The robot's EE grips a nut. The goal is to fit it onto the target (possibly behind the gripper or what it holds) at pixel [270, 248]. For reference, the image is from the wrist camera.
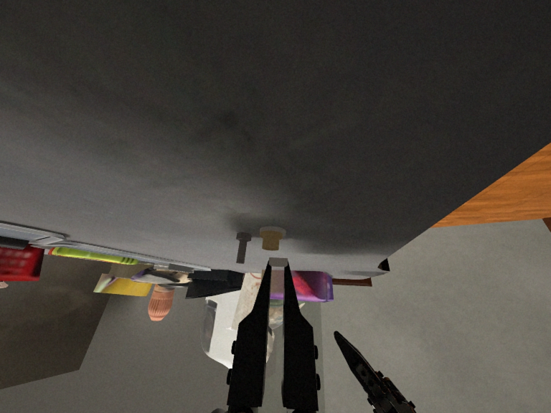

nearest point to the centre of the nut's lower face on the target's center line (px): (269, 255)
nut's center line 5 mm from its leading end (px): (278, 266)
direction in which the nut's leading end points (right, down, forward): [0.05, -0.95, 0.30]
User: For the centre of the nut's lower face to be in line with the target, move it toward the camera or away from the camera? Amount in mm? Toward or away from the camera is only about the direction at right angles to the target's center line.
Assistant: Hard to tell from this view: somewhere between 10.0 mm toward and 2.0 mm away. I'd look again from closer, or from another side.
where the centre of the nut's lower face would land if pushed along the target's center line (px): (278, 252)
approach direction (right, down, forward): [0.07, -0.90, 0.43]
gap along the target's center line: 3.5 mm
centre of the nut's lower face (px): (278, 257)
